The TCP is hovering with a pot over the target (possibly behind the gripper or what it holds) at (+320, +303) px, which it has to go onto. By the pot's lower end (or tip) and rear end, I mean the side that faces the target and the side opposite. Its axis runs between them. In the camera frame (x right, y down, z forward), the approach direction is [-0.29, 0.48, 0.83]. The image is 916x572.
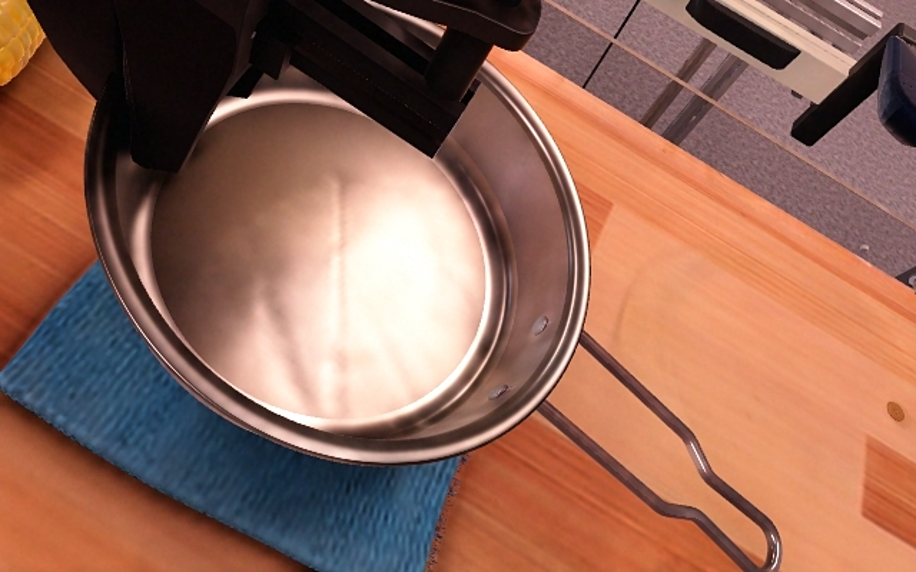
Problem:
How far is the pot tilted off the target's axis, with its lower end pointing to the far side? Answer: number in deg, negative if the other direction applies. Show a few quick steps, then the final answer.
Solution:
Lower end at (337, 250)
20 mm back along its center line: (368, 212)
If it were straight, that would be at (350, 198)
The difference has a component of 7.0 px to the near side
At about 3.97 px/mm, that's 7.0 / 3.97 = 1.8 mm
Its rear end leans asin(1.8 / 20) = 5° that way, so its lower end points to the far side
Final answer: 5
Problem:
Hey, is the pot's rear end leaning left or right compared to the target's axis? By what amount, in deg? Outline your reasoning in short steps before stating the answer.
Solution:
Lower end at (337, 250)
20 mm back along its center line: (368, 212)
If it were straight, that would be at (350, 198)
The difference has a component of 20.4 px right
At about 5.05 px/mm, that's 20.4 / 5.05 = 4.0 mm
Its rear end leans asin(4.0 / 20) = 12° that way, so its lower end points left
Final answer: Right, 12°
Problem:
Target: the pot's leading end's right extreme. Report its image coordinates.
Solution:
(499, 306)
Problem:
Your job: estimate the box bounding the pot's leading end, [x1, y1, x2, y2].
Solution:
[121, 88, 499, 444]
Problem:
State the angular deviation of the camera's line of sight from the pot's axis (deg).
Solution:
30°
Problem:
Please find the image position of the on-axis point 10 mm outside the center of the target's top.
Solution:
(324, 285)
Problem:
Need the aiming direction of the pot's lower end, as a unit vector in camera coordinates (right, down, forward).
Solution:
[-0.47, 0.35, 0.81]
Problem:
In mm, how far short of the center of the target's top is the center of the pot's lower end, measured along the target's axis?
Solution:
26.9 mm
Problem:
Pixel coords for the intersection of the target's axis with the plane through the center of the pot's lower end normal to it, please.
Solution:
(333, 249)
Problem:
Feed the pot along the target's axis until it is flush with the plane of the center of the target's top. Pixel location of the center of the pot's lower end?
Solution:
(324, 304)
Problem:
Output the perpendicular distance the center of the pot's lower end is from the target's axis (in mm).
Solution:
1.1 mm
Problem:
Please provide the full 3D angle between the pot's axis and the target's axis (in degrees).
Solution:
13°
